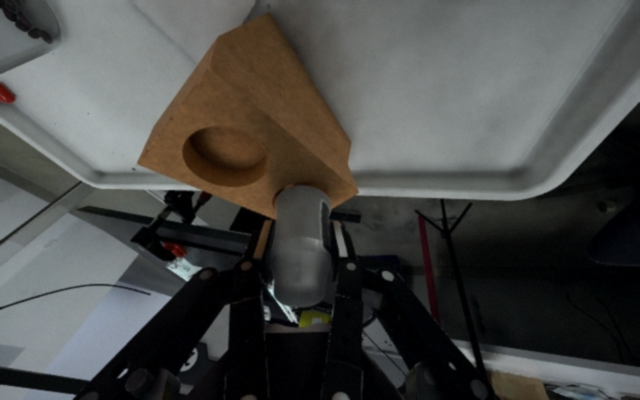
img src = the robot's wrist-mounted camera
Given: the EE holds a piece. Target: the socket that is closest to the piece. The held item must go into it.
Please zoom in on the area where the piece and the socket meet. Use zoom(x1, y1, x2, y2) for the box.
zoom(230, 150, 430, 350)
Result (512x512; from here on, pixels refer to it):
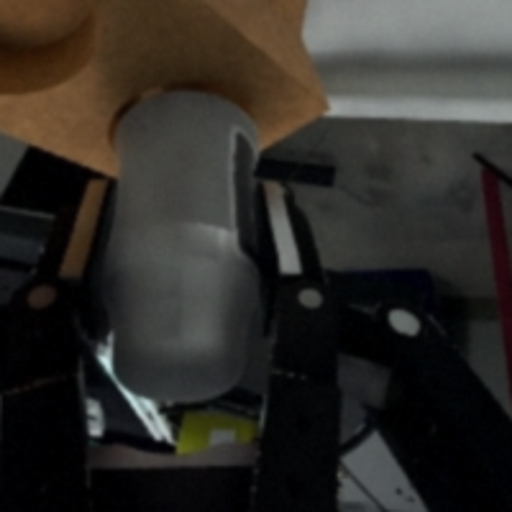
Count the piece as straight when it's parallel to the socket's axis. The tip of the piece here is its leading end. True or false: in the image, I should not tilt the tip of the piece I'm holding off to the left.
False
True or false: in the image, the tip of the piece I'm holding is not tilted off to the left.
True
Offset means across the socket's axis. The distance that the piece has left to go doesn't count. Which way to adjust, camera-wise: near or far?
Far.
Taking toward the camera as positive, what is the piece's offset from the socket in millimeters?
2.1 mm
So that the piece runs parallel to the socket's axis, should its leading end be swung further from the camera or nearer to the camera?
Nearer
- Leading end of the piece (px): [187, 144]
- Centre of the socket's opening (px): [182, 130]
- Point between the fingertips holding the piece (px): [185, 198]
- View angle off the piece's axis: 46°
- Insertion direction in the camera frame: [-0.20, -0.79, 0.58]
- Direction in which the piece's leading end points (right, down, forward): [-0.03, -0.69, 0.72]
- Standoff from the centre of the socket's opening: 7.1 mm
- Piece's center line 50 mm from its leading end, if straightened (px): [217, 304]
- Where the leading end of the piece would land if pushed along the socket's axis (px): [184, 126]
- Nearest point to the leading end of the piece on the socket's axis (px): [185, 148]
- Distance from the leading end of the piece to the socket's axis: 2.3 mm
